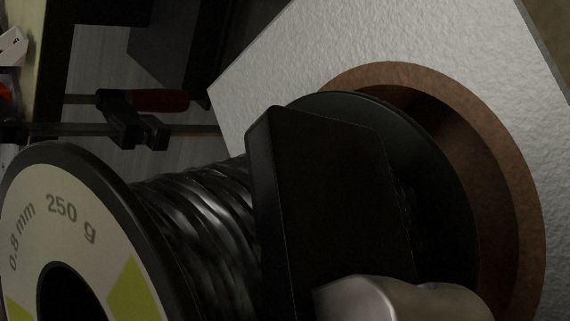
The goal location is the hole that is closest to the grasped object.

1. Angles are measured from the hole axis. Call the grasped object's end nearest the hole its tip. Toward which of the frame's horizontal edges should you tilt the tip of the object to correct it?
Toward the bottom edge

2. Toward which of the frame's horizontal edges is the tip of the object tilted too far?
Toward the top edge

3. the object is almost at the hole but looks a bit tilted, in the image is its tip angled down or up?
its tip is angled up.

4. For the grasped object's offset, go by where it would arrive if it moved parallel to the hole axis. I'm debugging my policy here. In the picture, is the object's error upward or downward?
Upward

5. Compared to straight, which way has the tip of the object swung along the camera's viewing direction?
Away from the camera

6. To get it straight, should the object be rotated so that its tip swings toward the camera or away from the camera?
Toward the camera
